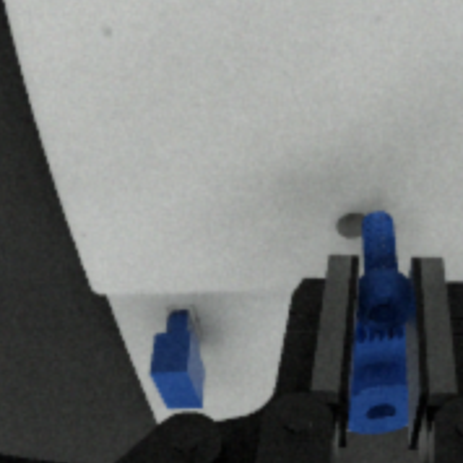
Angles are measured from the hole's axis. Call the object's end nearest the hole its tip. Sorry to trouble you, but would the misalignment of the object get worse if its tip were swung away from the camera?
No

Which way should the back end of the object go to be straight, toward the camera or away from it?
Toward the camera, by 3°.

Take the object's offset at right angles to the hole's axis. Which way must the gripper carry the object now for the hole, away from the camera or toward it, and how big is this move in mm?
Away from the camera, 2.8 mm.

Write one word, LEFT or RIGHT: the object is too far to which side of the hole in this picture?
RIGHT

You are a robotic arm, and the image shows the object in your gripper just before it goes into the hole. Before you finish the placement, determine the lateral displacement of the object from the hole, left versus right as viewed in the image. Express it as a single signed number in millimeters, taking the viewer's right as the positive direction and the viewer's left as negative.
+6.2 mm

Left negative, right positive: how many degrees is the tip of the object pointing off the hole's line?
6°
